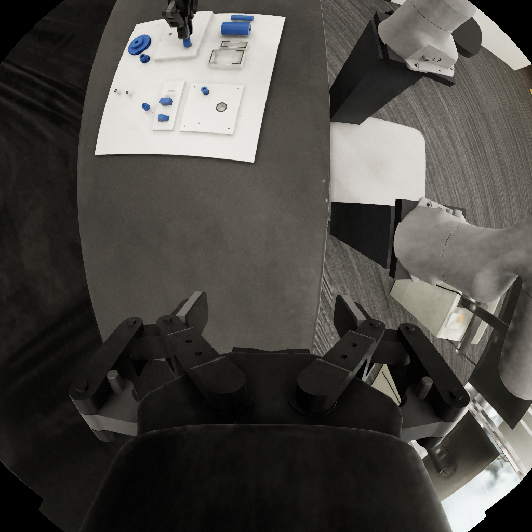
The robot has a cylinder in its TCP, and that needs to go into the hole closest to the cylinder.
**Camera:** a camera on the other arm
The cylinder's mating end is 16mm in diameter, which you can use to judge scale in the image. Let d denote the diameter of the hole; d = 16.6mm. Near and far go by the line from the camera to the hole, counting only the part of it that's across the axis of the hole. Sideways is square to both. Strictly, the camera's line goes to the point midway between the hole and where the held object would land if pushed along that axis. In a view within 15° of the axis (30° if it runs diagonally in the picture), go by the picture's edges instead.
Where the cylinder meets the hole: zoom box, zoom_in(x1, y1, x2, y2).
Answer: zoom_in(120, 0, 220, 100)
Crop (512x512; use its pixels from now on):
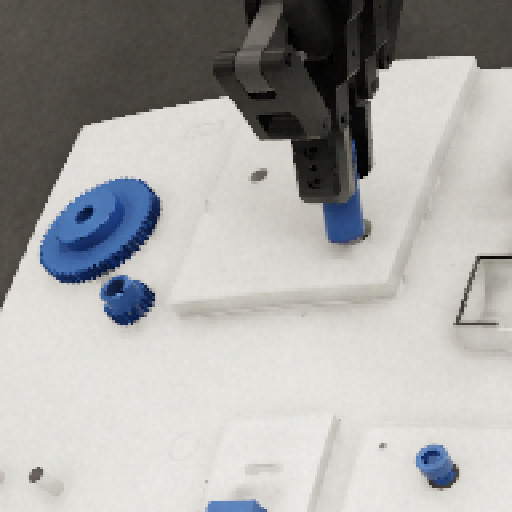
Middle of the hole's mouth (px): (352, 232)
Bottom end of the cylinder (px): (345, 235)
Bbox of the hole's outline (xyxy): [334, 218, 371, 246]
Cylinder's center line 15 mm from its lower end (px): (342, 208)
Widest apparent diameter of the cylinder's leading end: 39 px
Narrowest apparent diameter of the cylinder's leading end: 17 px
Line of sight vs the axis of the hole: 43.7°
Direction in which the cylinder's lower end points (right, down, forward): [-0.14, 0.05, 0.99]
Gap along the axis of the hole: 6 mm
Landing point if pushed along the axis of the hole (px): (350, 242)
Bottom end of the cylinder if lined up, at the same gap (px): (348, 224)
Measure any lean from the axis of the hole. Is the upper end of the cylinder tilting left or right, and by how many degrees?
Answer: Right, 16.2 degrees
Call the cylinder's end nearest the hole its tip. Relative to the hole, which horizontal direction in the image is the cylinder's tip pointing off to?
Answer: Left
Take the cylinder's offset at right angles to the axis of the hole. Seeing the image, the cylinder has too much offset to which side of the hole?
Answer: The left
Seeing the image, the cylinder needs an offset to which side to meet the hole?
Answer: The right
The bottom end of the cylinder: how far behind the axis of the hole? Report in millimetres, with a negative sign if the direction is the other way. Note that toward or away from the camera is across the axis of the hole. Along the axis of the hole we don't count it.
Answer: -5
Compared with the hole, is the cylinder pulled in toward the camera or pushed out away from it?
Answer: Pulled in
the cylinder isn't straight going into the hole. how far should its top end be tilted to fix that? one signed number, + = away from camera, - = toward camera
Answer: -13.7°
